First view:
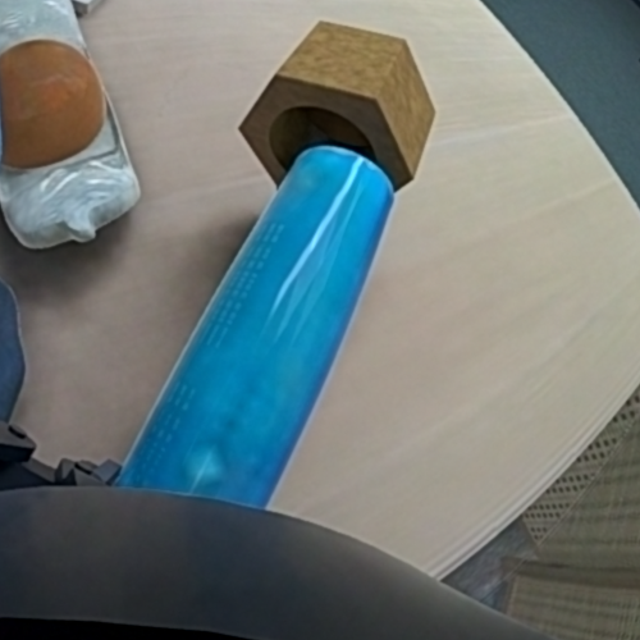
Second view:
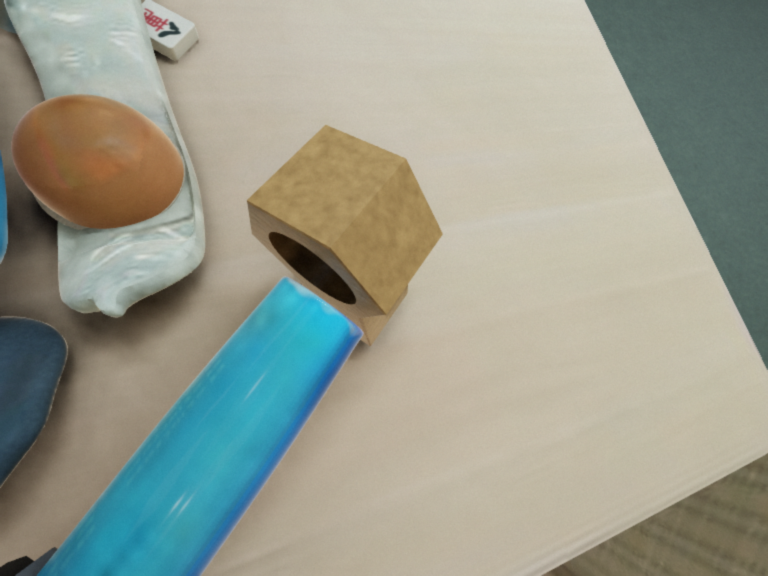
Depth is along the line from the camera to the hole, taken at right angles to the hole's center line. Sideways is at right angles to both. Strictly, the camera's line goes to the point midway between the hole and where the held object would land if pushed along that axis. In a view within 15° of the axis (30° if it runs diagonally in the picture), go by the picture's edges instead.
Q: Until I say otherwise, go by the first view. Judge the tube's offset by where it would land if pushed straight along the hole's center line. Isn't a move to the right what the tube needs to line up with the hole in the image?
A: No

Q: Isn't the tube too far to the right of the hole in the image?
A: Yes

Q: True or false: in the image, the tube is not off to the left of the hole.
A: True

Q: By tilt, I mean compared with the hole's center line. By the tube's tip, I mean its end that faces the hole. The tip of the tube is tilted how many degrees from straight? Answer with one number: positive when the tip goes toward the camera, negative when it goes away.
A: +6°

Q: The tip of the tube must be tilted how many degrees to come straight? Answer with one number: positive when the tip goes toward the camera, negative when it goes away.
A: -6°
